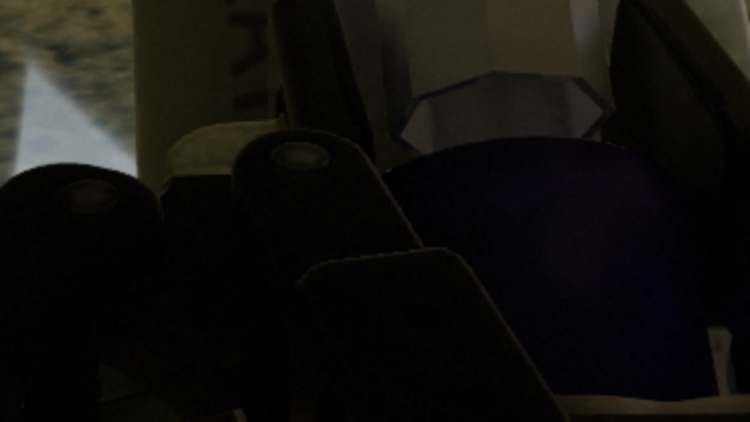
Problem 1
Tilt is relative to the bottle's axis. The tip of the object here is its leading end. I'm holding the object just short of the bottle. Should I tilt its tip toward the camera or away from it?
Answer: Toward the camera.

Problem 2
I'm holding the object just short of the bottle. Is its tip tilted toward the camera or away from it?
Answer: Away from the camera.

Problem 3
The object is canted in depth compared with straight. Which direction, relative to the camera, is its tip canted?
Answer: Away from the camera

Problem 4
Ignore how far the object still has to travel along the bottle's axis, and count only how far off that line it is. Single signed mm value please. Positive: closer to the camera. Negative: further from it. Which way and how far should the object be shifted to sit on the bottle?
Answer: 2.0
